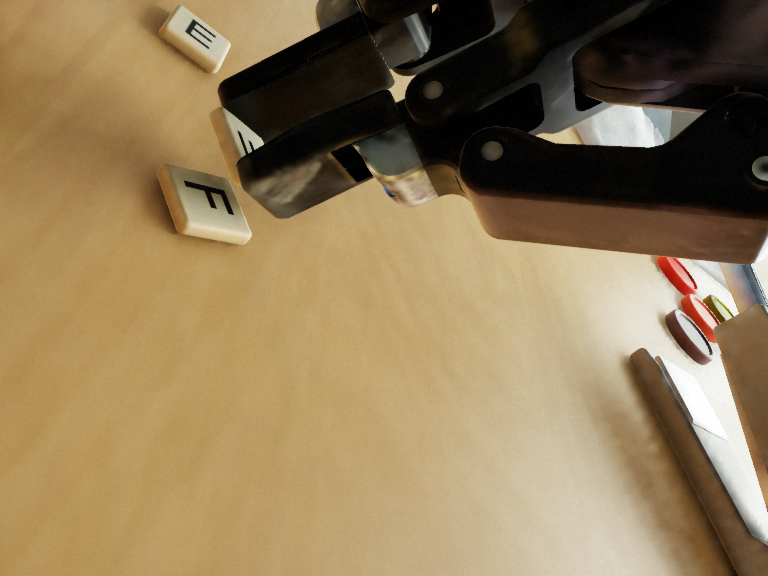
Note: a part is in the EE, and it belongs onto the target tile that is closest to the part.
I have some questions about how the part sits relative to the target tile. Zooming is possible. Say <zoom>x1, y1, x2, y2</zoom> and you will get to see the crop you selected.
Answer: <zoom>140, 100, 340, 300</zoom>
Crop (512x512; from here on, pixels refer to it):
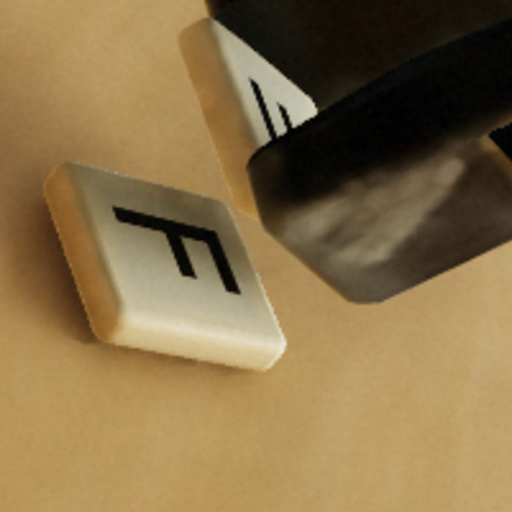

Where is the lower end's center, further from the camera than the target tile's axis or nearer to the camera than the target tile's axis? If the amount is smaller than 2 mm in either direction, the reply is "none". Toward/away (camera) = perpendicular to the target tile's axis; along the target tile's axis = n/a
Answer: Further

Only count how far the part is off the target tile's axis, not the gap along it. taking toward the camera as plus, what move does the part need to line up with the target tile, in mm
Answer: +10.0 mm

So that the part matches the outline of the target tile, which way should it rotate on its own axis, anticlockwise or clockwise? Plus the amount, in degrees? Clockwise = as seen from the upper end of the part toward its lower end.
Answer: 9° clockwise

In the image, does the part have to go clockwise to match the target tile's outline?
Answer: Yes.

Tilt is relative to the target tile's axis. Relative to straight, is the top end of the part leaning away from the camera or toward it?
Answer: It leans 9 degrees away from the camera.

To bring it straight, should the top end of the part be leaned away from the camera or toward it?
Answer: Lean it 9 degrees toward the camera.

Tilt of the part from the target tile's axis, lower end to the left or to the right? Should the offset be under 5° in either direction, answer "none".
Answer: Left

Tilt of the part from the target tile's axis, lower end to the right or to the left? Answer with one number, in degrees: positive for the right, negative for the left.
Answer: -20

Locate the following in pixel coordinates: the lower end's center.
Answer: (254, 153)

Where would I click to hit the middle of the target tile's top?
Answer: (178, 252)

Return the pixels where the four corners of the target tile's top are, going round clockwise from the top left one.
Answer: (57, 150), (231, 197), (295, 350), (117, 315)

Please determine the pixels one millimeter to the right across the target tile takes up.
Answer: 11.7

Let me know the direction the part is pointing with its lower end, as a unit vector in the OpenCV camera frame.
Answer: [-0.88, 0.42, 0.24]

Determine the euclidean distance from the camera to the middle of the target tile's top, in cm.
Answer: 17.5 cm

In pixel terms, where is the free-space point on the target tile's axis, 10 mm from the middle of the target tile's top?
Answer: (240, 176)

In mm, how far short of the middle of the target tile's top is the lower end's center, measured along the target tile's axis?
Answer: 7.1 mm

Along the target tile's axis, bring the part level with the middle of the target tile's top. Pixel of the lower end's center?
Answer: (211, 204)

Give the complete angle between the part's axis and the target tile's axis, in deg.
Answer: 22
